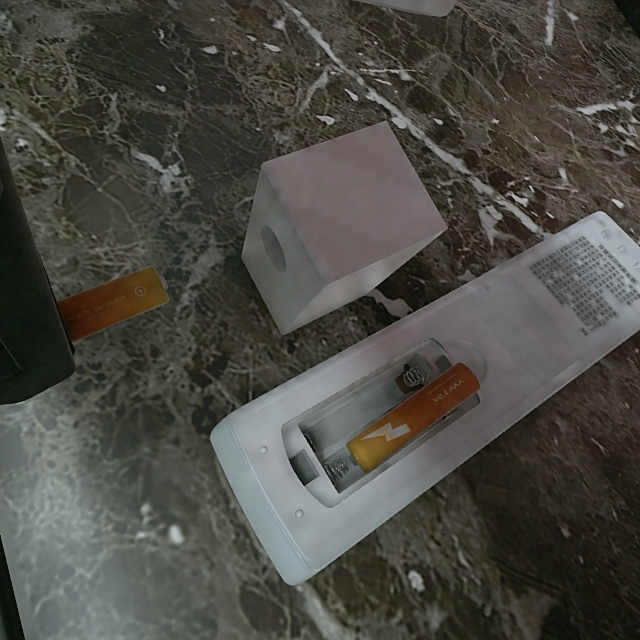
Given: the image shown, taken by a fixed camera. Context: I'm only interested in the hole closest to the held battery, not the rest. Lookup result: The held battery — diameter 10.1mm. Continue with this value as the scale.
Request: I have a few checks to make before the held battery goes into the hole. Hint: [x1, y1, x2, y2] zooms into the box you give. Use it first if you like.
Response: [0, 30, 380, 410]
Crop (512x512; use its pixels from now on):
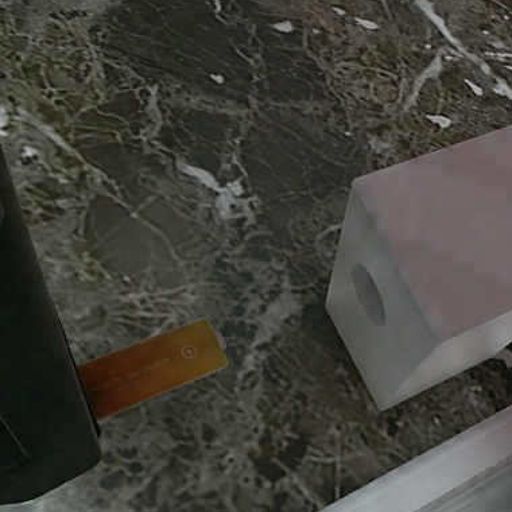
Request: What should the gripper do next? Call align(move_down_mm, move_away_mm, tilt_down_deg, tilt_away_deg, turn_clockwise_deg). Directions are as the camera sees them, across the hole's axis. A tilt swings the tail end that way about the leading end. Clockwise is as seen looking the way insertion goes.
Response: align(2.9, 1.0, 0, 0, 0)
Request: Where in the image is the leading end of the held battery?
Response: [223, 339]
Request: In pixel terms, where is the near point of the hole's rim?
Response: [378, 291]
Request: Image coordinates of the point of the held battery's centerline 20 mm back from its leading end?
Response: [114, 382]
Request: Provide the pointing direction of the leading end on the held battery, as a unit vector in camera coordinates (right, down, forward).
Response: [0.85, -0.41, 0.32]
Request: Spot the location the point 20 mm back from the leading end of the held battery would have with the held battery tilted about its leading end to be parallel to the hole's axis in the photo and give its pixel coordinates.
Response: [114, 383]
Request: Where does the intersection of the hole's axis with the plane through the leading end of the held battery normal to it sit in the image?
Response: [229, 353]
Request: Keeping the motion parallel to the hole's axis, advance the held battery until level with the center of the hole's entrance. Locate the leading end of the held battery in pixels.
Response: [364, 281]
